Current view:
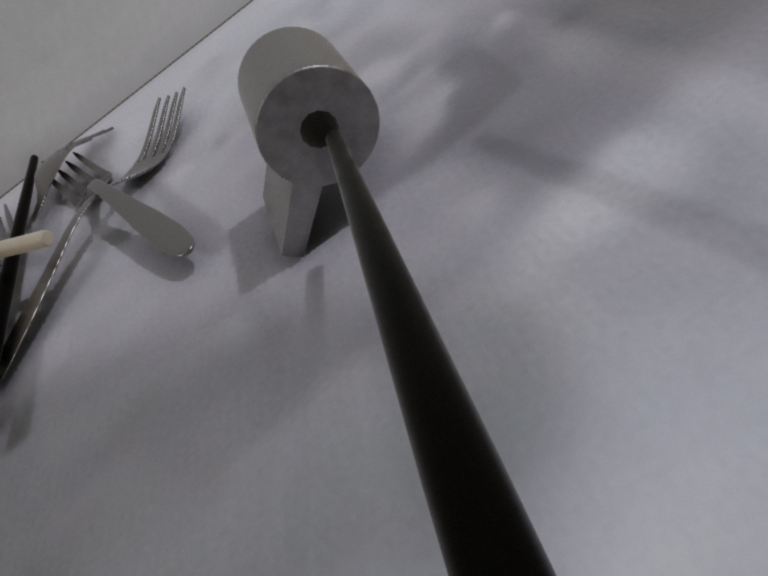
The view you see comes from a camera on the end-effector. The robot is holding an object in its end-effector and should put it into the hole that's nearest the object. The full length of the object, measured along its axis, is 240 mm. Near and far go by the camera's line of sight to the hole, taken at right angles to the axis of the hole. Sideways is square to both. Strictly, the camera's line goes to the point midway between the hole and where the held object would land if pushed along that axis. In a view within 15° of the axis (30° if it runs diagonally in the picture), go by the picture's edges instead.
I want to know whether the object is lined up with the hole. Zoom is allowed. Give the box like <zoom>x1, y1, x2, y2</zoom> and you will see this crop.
<zoom>250, 70, 400, 220</zoom>
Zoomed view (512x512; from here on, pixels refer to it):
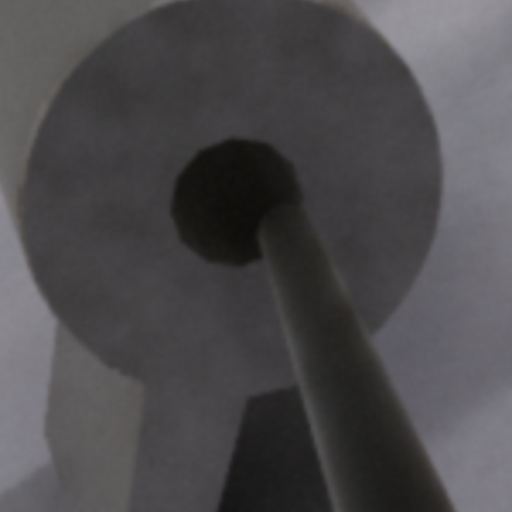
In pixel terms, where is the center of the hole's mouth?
(237, 203)
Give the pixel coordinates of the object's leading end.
(285, 231)
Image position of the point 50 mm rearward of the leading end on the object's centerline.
(352, 403)
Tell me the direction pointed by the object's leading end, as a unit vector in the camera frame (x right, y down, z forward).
[-0.14, -0.40, 0.90]
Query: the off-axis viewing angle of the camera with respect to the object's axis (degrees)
12°
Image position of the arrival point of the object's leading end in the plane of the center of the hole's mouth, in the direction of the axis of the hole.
(258, 186)
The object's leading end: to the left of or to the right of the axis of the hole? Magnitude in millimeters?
right, 2.3 mm
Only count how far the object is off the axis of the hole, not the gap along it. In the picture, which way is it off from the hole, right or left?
right
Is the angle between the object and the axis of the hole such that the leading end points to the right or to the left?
right
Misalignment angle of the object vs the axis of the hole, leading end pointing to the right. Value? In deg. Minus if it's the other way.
2
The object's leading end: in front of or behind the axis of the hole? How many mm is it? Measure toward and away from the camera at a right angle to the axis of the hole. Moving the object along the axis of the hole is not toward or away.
in front, 0.3 mm
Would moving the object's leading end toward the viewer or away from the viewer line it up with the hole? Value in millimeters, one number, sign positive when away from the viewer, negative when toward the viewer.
0.3
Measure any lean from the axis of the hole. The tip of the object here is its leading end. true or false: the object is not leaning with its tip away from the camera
false
